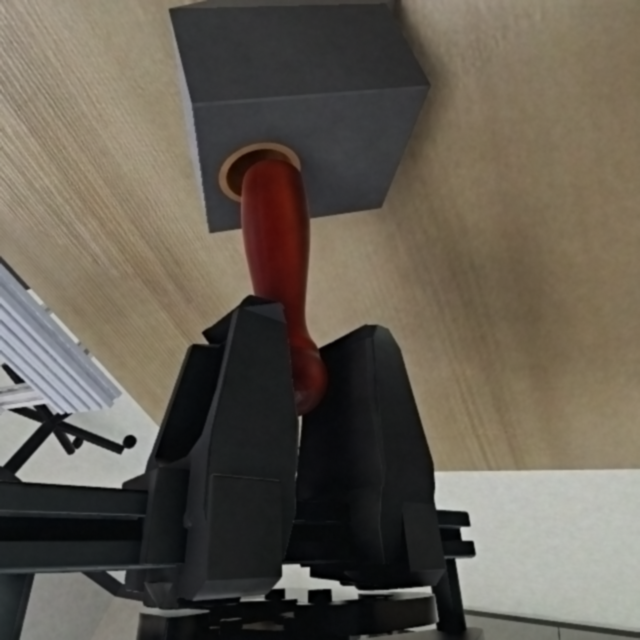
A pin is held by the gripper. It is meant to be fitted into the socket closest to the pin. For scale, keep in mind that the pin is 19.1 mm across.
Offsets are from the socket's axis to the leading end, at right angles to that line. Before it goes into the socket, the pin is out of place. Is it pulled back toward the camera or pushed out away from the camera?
Pulled back

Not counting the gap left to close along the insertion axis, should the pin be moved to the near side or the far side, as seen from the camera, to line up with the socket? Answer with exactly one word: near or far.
far

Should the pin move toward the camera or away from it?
away

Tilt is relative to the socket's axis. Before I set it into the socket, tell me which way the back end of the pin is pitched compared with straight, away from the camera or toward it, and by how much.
Toward the camera by 9°

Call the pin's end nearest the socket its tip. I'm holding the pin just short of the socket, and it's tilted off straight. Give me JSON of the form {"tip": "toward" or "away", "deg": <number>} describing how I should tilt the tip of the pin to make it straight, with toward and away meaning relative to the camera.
{"tip": "toward", "deg": 9}

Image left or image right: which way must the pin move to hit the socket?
Image left

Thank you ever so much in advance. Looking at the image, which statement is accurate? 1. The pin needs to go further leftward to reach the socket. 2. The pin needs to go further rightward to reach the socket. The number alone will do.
1

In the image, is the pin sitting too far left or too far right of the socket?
Right

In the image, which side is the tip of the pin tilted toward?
Right
